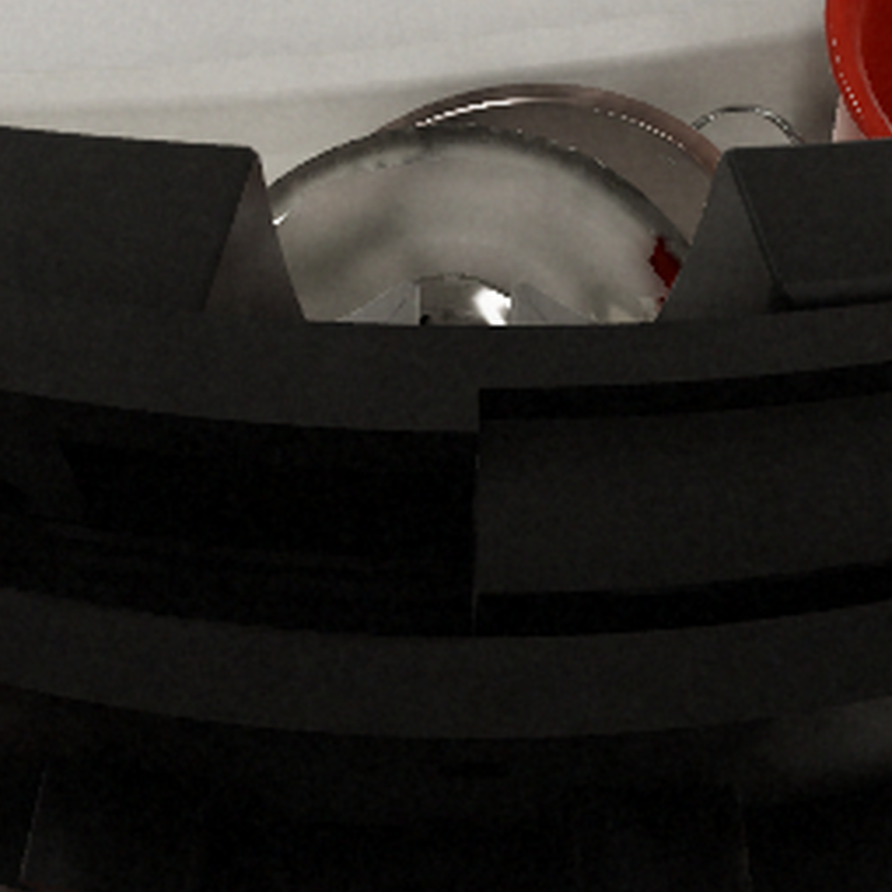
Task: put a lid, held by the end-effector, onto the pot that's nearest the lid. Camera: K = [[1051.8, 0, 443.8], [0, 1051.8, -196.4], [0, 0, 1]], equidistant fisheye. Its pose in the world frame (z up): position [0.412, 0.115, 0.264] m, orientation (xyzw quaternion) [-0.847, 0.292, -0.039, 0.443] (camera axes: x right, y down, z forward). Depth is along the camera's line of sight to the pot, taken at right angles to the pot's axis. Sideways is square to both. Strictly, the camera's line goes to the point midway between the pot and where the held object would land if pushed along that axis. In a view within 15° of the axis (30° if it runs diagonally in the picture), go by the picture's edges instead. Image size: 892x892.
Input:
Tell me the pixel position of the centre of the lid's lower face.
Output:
[450, 374]

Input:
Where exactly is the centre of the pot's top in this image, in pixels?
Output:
[512, 297]

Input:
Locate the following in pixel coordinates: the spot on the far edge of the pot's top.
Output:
[423, 104]

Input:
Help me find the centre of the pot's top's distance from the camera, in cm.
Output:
19.8 cm

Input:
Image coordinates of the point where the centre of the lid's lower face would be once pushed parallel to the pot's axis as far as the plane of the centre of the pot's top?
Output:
[467, 403]

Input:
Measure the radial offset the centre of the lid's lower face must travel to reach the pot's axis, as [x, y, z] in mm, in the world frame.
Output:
[18.1, 12.6, 0.0]

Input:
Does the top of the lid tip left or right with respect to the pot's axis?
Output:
right

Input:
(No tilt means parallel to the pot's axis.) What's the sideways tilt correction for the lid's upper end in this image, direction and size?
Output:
Left, 7°

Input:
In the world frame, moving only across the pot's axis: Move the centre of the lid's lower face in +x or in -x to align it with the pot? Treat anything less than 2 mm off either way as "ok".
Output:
+x

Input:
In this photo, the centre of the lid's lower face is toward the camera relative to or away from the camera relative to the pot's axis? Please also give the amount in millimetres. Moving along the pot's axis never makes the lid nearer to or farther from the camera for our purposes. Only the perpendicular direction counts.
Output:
toward, 16 mm

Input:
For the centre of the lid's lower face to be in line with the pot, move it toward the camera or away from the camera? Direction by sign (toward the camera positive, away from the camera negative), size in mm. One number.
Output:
-16

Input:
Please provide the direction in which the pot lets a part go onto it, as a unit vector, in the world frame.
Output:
[0.00, 0.00, -1.00]

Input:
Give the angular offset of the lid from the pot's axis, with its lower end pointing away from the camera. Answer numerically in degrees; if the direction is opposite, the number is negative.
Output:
12

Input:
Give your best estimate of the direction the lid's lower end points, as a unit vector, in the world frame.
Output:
[-0.07, 0.23, -0.97]

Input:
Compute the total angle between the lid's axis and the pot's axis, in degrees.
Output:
14°
